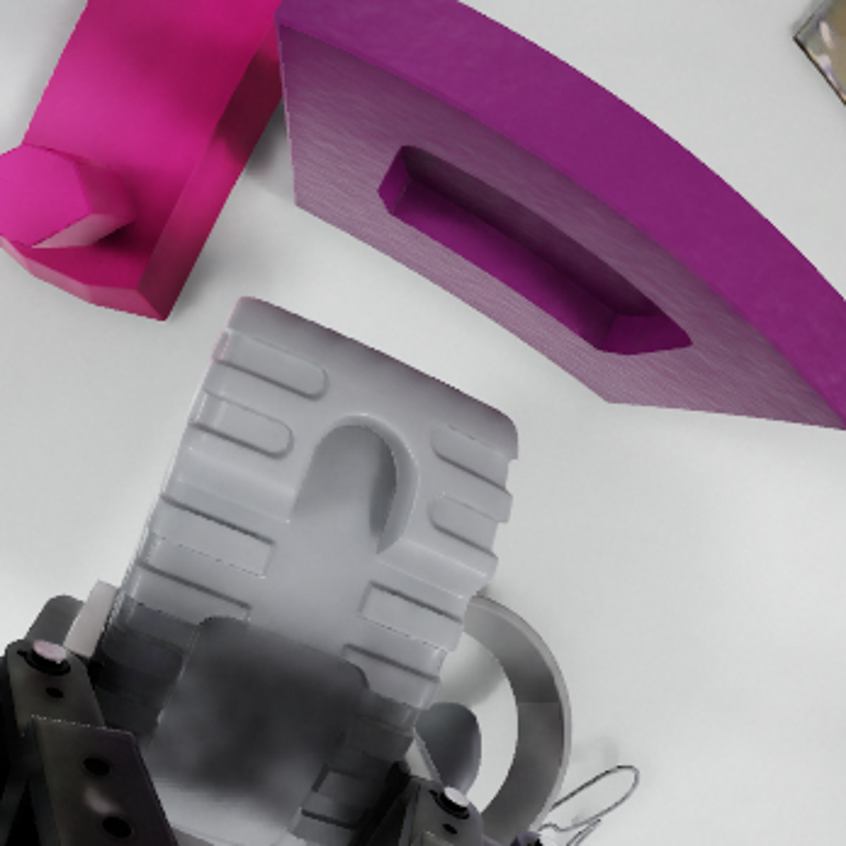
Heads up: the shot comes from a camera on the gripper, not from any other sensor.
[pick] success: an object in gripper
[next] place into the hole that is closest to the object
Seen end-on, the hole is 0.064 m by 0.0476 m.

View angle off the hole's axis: 71°
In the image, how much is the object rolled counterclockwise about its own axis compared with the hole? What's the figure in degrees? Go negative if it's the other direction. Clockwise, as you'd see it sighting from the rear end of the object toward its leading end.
-7
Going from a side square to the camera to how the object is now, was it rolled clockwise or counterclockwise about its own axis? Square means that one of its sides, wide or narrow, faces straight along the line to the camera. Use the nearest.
Clockwise
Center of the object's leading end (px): (377, 353)
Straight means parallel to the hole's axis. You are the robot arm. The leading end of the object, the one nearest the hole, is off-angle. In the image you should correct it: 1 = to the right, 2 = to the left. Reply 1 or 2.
1
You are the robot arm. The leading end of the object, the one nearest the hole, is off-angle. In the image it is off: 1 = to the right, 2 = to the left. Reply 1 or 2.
2
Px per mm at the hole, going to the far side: 1.6
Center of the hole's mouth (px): (526, 260)
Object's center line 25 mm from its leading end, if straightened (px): (313, 464)
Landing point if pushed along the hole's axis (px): (456, 215)
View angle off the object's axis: 84°
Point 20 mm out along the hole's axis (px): (479, 344)
